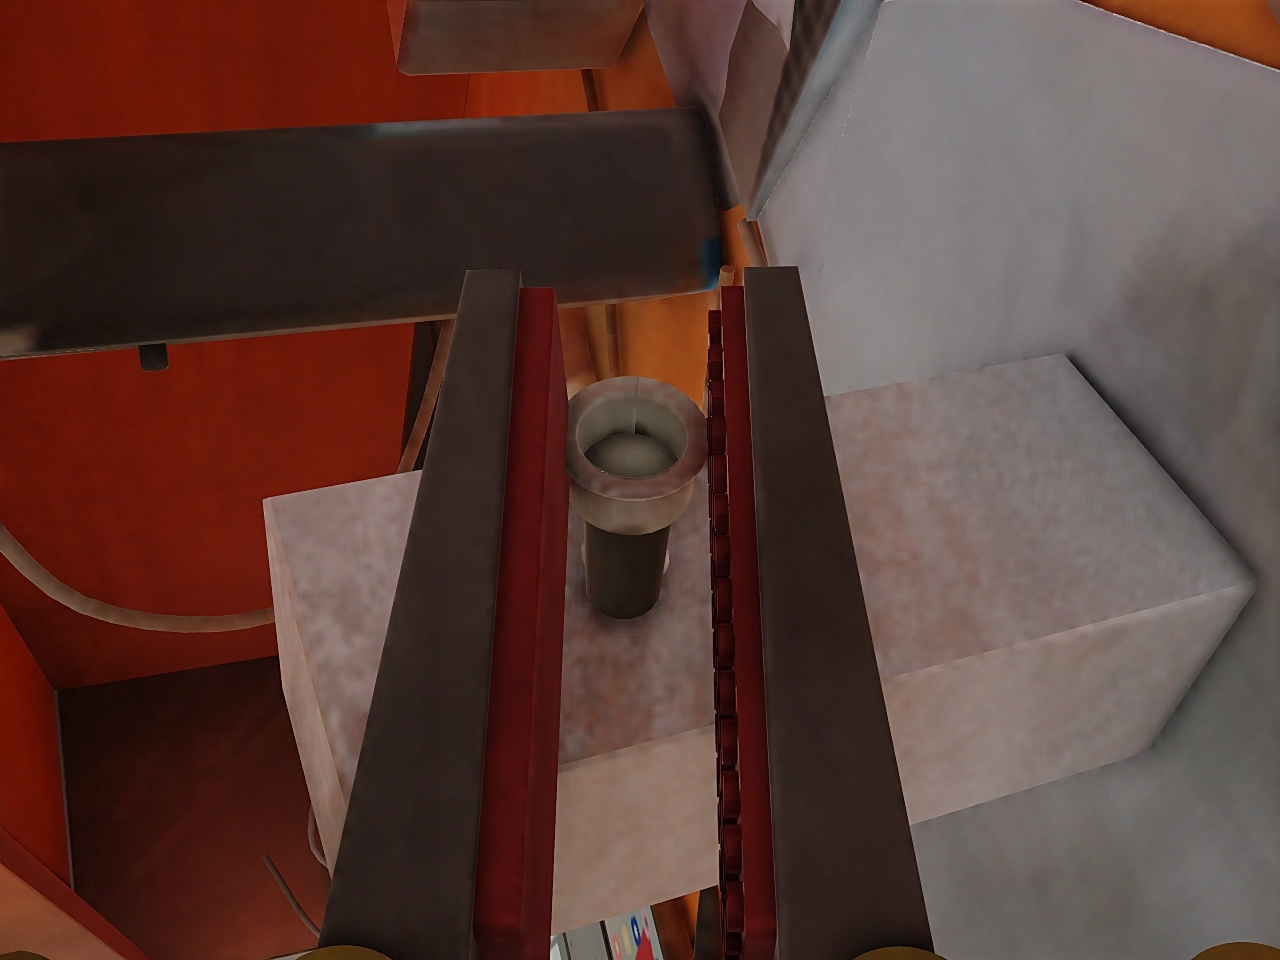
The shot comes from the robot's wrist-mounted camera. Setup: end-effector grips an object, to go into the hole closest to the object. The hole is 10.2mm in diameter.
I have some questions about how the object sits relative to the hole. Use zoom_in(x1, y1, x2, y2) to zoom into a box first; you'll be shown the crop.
zoom_in(370, 410, 780, 820)
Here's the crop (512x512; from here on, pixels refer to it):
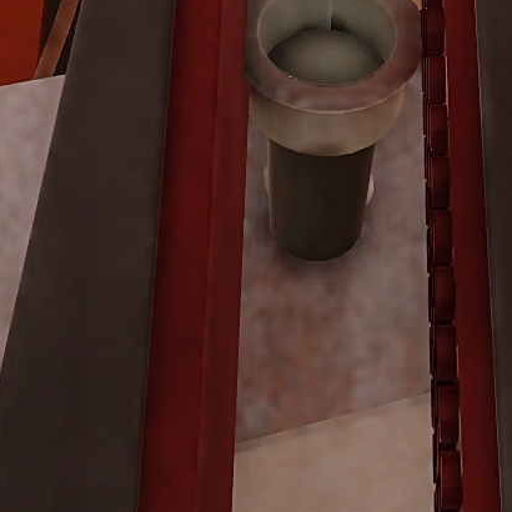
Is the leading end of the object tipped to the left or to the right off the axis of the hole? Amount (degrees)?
Right, 4°
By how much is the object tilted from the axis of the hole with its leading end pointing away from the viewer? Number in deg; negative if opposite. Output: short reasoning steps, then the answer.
If it were straight, the object would be seen about 40° from end-on
It's seen about 33° from end-on
Its rear end leans 40 - 33 = 7° toward the viewer, so its leading end points away from the viewer
Answer: 7
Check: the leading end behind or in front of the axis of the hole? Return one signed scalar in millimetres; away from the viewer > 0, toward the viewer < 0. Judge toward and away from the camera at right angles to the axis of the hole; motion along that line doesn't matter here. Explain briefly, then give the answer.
Leading end at (315, 225), hole at (318, 180)
Gap along the axis ≈ 1.6 mm
Pushed straight in, it lands at (313, 237)
Its miss has a component of 56.9 px toward the viewer
Scale that way ≈ 8.33 px/mm
Offset = 56.9 / 8.33 = 6.8 mm
Answer: -6.8
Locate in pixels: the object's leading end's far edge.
(322, 187)
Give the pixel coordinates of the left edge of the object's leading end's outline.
(269, 218)
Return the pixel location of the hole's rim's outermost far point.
(325, 140)
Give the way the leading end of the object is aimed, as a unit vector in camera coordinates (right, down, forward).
[-0.04, 0.61, 0.79]
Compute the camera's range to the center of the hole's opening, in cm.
15.8 cm
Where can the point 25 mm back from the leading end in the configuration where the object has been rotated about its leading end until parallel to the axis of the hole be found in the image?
(351, 22)
